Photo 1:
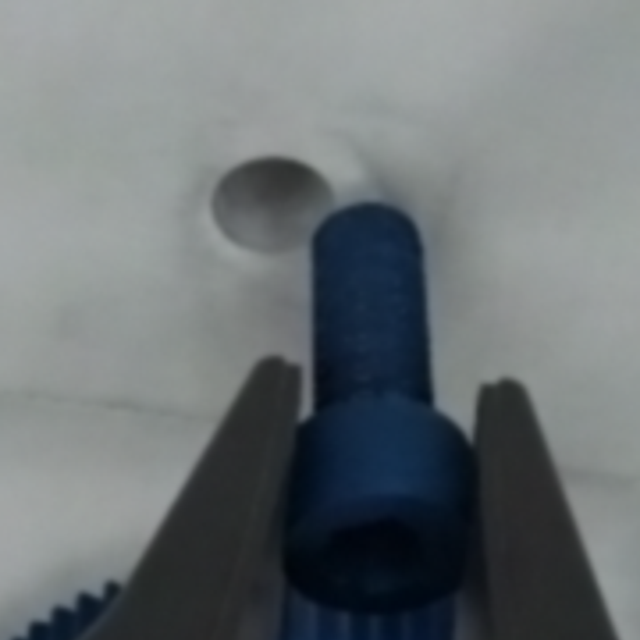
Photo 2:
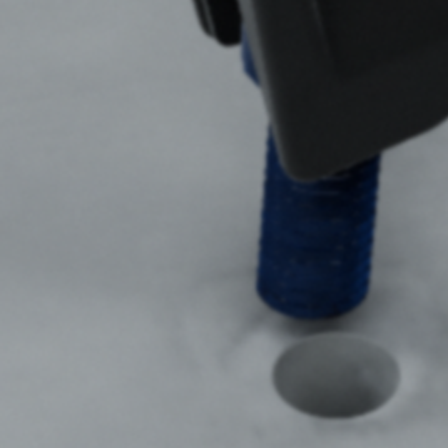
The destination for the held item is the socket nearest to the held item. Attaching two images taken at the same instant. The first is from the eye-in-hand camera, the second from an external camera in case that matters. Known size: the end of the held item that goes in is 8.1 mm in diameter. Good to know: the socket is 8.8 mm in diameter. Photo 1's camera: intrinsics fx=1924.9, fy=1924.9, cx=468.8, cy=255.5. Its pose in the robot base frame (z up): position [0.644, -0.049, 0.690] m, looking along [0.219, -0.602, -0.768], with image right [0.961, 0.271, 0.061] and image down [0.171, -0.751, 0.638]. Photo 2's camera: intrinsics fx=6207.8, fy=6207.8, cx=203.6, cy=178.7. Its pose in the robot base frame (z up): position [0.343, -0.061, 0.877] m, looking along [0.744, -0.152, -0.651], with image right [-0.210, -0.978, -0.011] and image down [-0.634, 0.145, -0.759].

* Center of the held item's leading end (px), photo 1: (367, 244)
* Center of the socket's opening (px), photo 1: (274, 208)
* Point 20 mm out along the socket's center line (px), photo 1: (269, 399)
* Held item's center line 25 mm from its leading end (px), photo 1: (378, 516)
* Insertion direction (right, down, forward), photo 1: [-0.06, -0.64, 0.77]
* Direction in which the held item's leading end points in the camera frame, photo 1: [-0.07, -0.69, 0.72]
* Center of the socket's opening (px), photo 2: (336, 374)
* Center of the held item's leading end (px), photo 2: (312, 286)
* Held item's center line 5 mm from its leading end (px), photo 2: (317, 231)
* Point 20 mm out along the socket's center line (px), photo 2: (337, 160)
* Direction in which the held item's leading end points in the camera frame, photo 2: [-0.05, 0.78, 0.62]
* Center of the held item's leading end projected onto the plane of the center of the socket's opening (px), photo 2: (312, 311)
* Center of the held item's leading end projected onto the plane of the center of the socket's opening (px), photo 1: (366, 223)
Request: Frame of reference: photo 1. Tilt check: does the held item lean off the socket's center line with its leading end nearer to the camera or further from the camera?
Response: Nearer
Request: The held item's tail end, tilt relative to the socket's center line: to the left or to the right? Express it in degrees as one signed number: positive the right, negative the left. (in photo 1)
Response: 0
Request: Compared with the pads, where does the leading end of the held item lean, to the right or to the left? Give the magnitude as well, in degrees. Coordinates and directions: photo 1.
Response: Left, 6 degrees
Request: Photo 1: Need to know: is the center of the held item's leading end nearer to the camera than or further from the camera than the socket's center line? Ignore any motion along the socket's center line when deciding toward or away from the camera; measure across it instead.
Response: Further
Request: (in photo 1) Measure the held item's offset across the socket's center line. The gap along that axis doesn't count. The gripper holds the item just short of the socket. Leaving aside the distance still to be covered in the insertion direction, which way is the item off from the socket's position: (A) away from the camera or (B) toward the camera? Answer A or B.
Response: A
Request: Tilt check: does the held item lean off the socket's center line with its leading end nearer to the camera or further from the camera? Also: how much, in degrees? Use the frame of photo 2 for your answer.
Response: Nearer, 2 degrees
